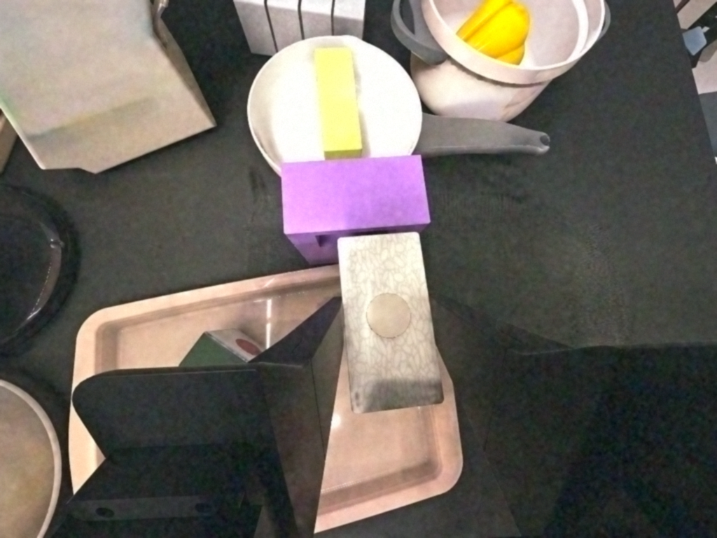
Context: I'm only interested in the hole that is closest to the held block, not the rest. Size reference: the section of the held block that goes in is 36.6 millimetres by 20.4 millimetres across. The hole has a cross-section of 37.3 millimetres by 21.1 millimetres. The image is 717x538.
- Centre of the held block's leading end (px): [375, 241]
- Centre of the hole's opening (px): [355, 238]
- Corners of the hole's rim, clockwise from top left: [314, 235], [396, 229], [389, 241], [319, 247]
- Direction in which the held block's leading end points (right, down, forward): [-0.09, -0.97, 0.21]
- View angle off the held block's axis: 71.7 deg
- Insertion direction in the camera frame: [-0.09, -0.98, 0.16]
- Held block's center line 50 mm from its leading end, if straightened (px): [387, 349]
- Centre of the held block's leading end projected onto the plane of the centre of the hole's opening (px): [375, 235]
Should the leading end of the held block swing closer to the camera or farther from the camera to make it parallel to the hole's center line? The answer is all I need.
Closer
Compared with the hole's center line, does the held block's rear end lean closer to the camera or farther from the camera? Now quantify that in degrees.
Closer, 3.4 deg
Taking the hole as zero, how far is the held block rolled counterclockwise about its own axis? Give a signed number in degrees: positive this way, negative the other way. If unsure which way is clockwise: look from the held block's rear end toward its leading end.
-1.1
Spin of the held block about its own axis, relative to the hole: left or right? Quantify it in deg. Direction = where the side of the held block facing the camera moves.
Right, 1.1 deg
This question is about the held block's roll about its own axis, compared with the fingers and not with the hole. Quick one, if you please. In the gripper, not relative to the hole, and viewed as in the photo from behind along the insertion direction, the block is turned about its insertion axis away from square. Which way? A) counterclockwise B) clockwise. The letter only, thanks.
B
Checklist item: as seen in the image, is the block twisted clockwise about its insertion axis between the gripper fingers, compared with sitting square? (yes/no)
Yes
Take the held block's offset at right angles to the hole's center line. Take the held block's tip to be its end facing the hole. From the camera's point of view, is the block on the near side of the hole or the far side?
The near side.
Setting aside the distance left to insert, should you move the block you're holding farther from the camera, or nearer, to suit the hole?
Farther
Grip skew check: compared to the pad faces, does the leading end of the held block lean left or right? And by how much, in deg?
Left, 2.7 deg
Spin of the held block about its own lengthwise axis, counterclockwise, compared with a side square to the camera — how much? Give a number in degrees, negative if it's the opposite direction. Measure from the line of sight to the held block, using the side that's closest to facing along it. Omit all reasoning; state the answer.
-9.4
